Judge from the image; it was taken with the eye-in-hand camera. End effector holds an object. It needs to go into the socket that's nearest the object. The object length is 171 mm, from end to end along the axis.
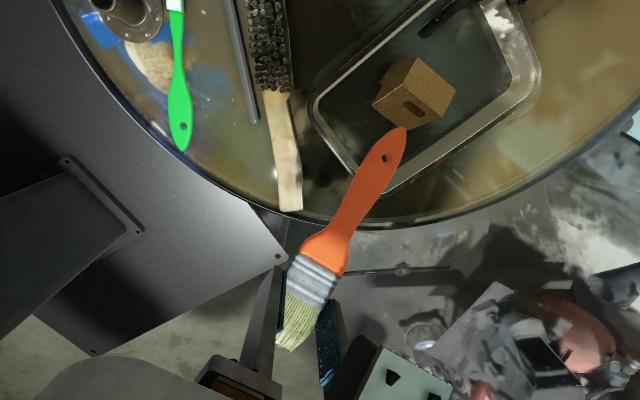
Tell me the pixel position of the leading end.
x=402, y=128

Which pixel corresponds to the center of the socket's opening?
x=413, y=109

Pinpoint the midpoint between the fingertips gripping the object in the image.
x=300, y=294

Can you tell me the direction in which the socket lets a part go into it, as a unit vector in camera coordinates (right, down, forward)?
[0.49, -0.86, 0.14]

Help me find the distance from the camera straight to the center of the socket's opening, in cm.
22.8 cm

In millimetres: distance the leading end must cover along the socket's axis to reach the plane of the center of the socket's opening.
17.9 mm

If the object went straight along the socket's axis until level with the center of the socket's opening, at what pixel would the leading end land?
x=414, y=107

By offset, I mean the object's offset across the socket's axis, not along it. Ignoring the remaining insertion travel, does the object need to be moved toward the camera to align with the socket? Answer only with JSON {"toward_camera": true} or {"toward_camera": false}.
{"toward_camera": false}

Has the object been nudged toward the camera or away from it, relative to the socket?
Toward it

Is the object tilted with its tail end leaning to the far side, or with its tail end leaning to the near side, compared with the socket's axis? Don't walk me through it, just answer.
far side

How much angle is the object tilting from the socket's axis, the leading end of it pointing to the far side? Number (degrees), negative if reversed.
-2.4

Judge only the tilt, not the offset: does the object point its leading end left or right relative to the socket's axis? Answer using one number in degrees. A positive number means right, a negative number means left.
2.4
